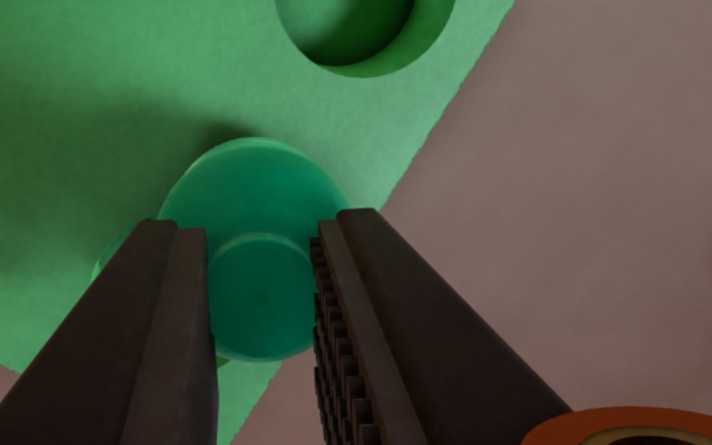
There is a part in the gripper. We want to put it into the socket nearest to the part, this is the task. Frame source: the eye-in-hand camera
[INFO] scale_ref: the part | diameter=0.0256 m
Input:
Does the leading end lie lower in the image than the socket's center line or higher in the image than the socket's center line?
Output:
higher
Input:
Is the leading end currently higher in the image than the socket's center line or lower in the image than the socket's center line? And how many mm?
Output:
higher, 14.0 mm
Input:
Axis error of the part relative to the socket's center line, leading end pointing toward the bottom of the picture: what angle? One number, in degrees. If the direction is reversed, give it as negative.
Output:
1
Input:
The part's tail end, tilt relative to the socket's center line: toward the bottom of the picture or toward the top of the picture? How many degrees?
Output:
up, 1 deg
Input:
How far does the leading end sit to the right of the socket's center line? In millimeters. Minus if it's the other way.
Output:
11.4
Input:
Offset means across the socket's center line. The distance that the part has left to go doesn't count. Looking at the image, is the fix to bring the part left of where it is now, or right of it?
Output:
The fix is to bring it left.
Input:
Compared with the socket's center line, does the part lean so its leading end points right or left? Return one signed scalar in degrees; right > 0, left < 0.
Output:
4
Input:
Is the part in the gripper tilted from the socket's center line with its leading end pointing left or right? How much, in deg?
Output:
right, 4 deg
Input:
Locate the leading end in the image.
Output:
(254, 222)
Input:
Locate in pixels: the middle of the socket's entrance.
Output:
(175, 299)
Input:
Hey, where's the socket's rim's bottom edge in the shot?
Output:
(178, 379)
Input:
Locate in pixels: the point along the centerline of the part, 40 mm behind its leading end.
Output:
(261, 298)
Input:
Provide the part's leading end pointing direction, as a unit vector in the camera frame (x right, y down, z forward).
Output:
[-0.03, -0.36, 0.93]
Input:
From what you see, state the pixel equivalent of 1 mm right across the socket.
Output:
6.5
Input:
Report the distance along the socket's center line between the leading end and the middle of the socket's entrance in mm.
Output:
10.4 mm
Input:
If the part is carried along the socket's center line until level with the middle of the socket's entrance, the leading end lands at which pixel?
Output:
(248, 207)
